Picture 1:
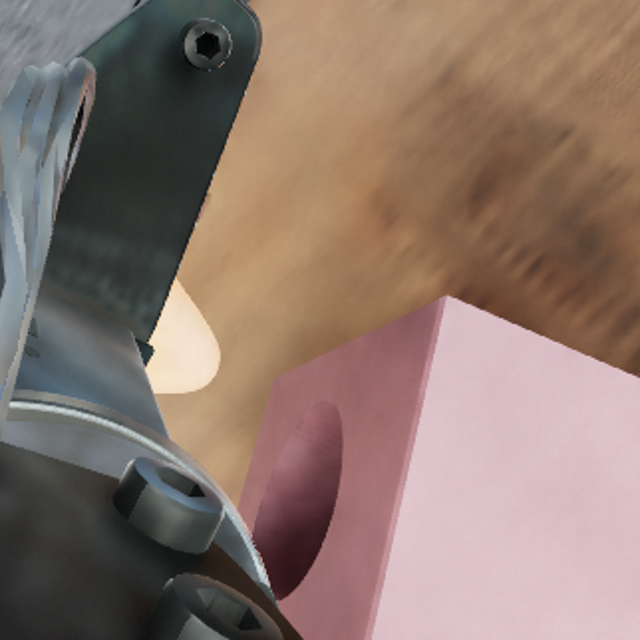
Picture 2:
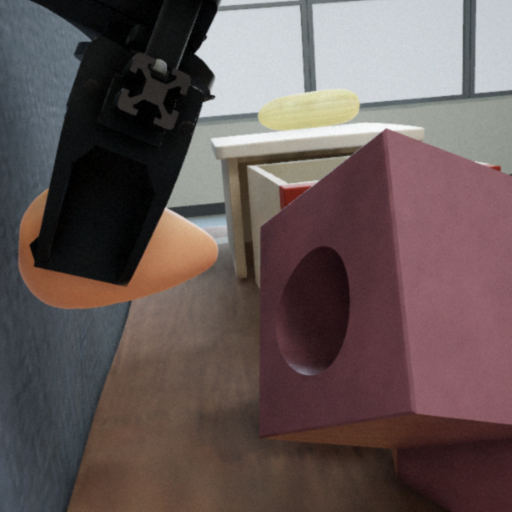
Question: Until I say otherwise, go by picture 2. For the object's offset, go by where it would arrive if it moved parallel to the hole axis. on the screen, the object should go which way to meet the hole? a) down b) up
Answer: a
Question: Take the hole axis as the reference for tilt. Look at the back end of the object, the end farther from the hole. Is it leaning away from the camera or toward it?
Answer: Away
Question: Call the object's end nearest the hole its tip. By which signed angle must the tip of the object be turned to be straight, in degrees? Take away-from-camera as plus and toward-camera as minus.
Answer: +5°
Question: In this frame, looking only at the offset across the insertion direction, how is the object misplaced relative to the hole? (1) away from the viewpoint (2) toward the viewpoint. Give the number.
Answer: 1
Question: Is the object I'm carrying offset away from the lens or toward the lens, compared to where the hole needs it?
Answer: It's offset away from the lens.
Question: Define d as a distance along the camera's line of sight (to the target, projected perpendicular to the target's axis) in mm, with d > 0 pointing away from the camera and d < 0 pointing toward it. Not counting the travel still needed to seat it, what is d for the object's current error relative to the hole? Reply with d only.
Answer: 16.2
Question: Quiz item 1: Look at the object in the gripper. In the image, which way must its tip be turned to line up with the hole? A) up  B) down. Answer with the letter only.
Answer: B
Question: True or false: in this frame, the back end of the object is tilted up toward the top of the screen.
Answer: False
